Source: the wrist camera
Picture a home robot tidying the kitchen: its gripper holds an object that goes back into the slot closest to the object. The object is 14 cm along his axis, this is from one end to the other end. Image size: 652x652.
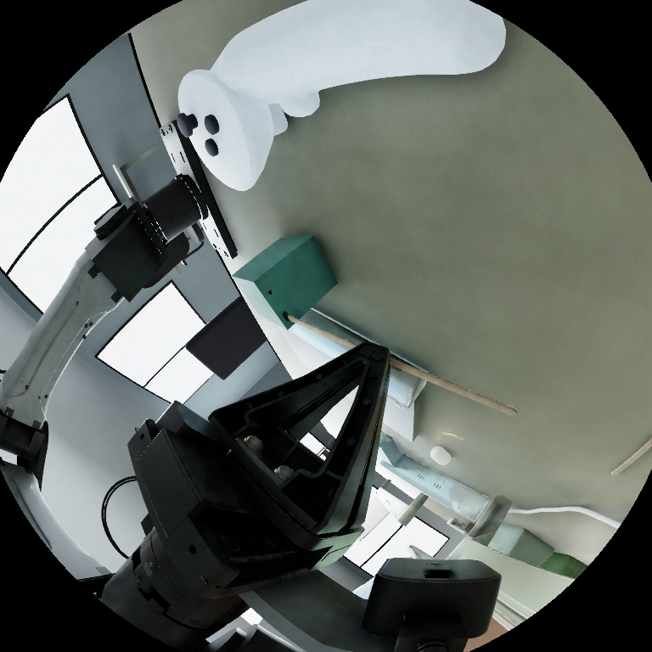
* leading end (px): [288, 317]
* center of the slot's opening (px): [286, 316]
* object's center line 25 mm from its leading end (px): [314, 328]
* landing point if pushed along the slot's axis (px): [286, 316]

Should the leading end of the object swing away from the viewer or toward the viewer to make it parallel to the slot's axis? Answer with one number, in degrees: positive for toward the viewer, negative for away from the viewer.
-7

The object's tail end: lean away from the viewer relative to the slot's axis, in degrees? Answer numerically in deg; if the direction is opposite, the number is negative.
7
